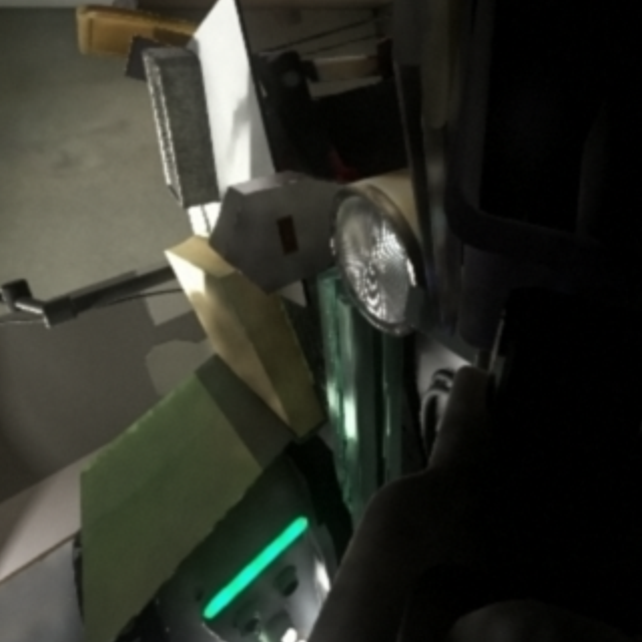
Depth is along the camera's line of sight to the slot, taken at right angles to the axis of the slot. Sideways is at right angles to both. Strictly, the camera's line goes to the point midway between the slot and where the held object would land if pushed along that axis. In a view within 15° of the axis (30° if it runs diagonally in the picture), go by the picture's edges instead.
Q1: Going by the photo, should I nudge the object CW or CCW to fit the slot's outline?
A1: Nudge it 23.1° CCW.
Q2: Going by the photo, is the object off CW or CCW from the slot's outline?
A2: It's off 23.1° CW.
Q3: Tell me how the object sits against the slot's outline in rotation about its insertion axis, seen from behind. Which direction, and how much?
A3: Clockwise, 23.1 degrees
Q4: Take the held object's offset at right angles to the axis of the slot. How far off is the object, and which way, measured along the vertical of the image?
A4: 1.8 mm toward the top
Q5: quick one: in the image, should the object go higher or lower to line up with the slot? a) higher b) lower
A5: b
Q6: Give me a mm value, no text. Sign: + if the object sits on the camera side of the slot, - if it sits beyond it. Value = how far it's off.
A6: 4.8
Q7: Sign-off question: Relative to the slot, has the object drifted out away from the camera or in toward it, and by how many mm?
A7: In toward the camera, 4.8 mm
